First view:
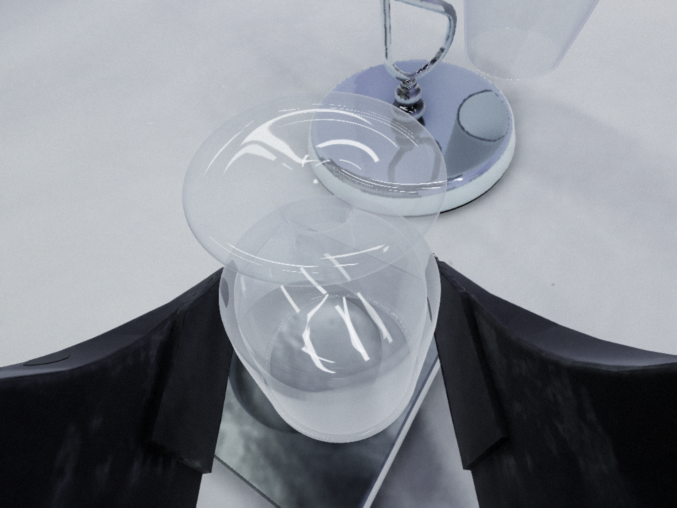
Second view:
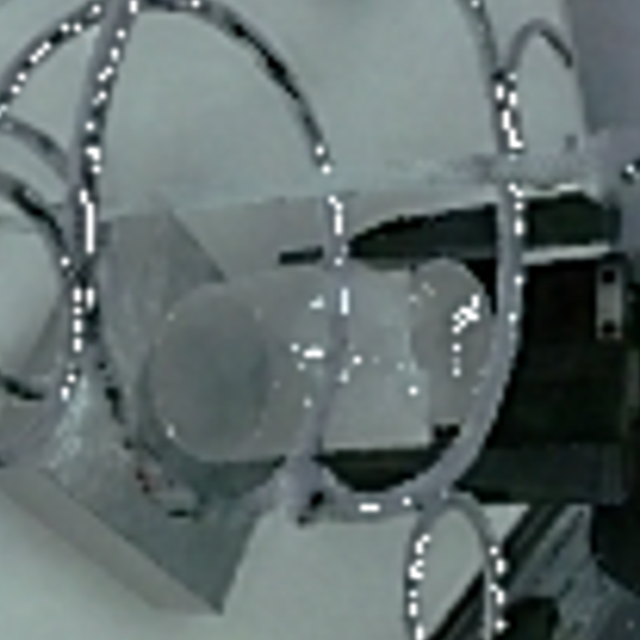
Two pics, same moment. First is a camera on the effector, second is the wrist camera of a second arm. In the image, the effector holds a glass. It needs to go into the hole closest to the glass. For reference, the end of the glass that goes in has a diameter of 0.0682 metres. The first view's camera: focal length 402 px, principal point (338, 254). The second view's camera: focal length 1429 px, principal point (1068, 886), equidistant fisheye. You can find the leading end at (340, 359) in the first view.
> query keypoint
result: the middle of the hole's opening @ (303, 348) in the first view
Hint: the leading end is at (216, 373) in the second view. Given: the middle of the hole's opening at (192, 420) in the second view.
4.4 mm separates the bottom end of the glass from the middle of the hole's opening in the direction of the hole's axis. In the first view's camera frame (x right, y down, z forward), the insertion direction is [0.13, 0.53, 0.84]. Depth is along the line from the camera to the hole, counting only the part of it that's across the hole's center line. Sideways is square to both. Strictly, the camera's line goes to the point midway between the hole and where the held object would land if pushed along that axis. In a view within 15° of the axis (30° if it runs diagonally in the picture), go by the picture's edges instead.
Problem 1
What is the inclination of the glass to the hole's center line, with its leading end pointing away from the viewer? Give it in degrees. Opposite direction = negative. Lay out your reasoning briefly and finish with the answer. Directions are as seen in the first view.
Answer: Leading end at (340, 359)
50 mm back along its center line: (332, 305)
If it were straight, that would be at (321, 312)
The difference has a component of 1.4 px away from the viewer
At about 2.66 px/mm, that's 1.4 / 2.66 = 0.5 mm
Its tail end leans asin(0.5 / 50) = 1° that way, so its leading end points toward the viewer
Answer: -1

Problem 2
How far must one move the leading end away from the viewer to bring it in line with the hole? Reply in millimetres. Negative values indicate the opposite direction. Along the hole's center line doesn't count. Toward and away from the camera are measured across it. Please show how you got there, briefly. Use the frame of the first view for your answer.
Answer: The first view: leading end at (340, 359), hole at (303, 348)
The second view: leading end at (216, 373), hole at (192, 420)
Let g be the gap along the axis, d the offset away from the first view's camera, and s the offset to the right in the first view
s ≈ 12.5 mm
In the first view it looks -12.5 mm out along the axis: 0.39 g + 0.92 d - 0.08 s = -12.5
In the second view it looks 8.2 mm out along the axis: 0.72 g - 0.61 d - 0.31 s = 8.2
Solving: g = 4.5 mm, d = -14.4 mm
Answer: 14.4

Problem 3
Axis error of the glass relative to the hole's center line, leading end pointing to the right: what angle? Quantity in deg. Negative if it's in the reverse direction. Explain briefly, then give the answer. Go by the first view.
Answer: Leading end at (340, 359)
50 mm back along its center line: (332, 305)
If it were straight, that would be at (321, 312)
The difference has a component of 13.3 px to the right
At about 2.95 px/mm, that's 13.3 / 2.95 = 4.5 mm
Its tail end leans asin(4.5 / 50) = 5° that way, so its leading end points to the left
Answer: -5

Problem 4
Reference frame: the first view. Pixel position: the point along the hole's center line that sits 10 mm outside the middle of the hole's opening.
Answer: (298, 341)

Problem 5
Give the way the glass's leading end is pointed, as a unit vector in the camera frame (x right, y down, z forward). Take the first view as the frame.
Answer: [0.05, 0.58, 0.81]

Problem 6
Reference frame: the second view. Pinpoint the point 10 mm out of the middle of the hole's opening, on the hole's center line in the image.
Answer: (211, 420)

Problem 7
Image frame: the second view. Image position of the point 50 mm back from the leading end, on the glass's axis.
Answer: (311, 359)

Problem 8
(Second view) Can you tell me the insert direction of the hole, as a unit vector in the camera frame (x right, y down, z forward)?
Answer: [-0.98, -0.15, 0.12]

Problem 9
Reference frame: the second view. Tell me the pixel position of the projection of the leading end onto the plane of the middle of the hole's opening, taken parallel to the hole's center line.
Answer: (207, 373)

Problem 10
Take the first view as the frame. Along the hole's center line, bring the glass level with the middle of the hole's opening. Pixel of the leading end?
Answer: (341, 362)
